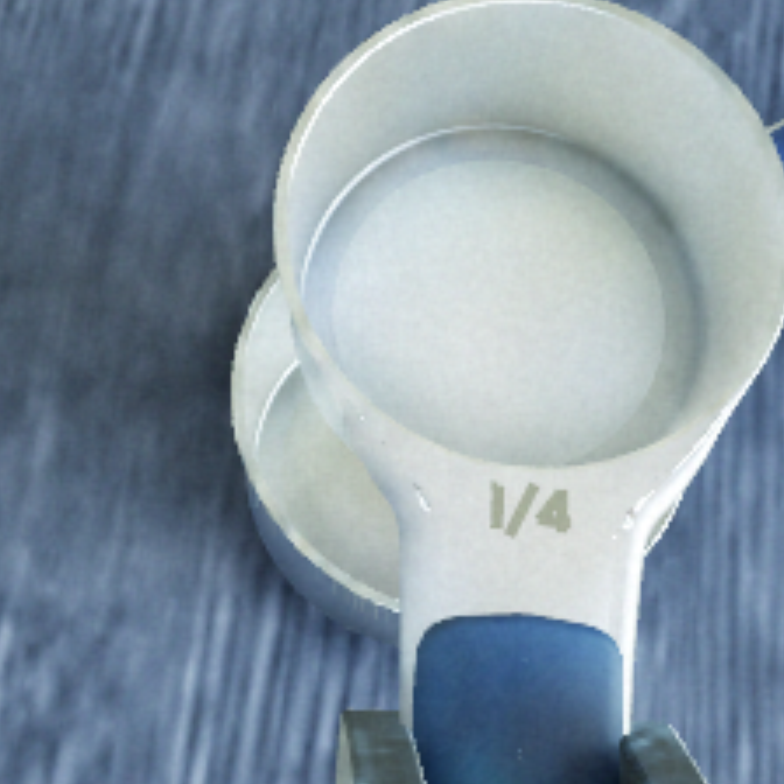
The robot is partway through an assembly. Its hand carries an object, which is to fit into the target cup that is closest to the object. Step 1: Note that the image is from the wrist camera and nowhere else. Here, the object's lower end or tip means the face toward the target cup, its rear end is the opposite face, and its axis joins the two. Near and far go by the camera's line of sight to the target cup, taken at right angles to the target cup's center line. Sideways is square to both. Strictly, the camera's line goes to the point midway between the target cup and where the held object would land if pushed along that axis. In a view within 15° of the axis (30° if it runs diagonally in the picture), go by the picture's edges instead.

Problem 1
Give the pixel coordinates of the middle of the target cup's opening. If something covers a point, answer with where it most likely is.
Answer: (466, 399)
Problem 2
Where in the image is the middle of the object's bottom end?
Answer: (498, 317)
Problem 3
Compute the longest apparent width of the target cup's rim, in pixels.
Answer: 448
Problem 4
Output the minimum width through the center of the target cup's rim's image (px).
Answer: 407
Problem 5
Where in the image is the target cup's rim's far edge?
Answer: (555, 222)
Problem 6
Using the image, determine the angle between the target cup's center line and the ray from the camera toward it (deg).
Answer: 28
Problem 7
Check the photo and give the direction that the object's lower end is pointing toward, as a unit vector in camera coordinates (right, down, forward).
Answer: [-0.03, 0.16, 0.99]
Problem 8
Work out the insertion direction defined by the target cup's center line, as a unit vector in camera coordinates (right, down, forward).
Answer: [-0.09, 0.23, 0.97]
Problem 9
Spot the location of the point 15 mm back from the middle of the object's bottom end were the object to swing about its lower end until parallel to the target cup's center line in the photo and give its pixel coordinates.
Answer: (527, 258)
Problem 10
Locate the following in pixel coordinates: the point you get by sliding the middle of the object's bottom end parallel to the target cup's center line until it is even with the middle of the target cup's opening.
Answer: (474, 366)
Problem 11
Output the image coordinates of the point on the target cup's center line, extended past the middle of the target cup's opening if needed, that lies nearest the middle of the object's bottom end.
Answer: (490, 351)
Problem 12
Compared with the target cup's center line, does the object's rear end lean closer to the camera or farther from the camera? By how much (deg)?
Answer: 5° closer
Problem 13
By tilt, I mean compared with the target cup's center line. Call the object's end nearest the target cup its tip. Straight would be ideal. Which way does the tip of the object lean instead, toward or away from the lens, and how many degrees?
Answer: Away from the lens, 5°
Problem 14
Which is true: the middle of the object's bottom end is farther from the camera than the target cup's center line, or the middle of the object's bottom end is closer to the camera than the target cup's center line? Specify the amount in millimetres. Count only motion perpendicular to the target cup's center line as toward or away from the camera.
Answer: 5.0 mm farther
